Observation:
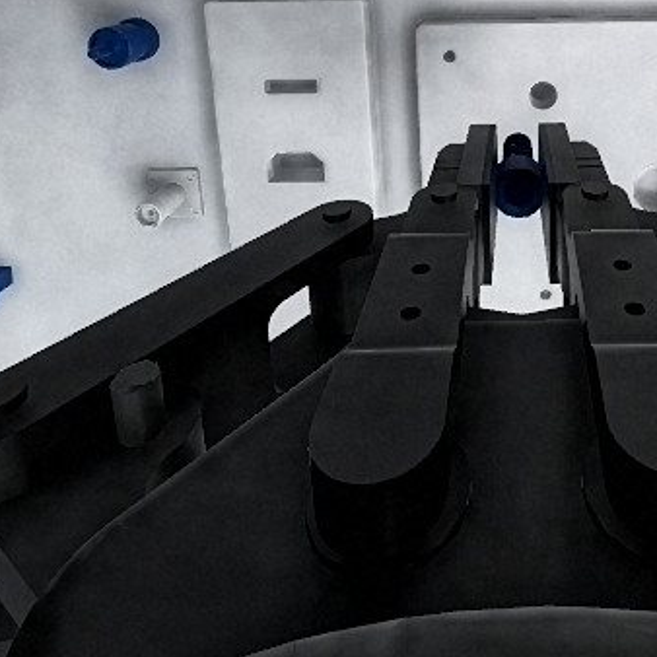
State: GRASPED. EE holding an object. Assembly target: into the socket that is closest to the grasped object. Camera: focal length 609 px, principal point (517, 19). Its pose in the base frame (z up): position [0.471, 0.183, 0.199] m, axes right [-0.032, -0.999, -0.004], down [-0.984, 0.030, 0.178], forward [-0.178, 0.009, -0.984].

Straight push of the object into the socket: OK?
No. Shift the object 8 mm to the right and 6 mm toward the viewer. Then push it straight in.
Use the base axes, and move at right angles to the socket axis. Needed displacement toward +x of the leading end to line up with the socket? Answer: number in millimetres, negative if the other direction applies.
+6
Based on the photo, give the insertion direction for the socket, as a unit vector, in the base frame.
[0.00, 0.00, -1.00]
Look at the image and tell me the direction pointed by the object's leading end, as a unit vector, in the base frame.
[0.00, 0.01, -1.00]
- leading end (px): (517, 146)
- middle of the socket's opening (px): (542, 95)
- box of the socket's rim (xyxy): [528, 82, 556, 109]
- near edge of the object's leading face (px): (516, 132)
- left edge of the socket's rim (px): (528, 96)
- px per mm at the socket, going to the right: 3.2
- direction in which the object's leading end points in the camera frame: [-0.01, -0.18, 0.98]
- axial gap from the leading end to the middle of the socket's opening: 26 mm
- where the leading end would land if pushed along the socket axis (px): (517, 115)
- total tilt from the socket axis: 1°
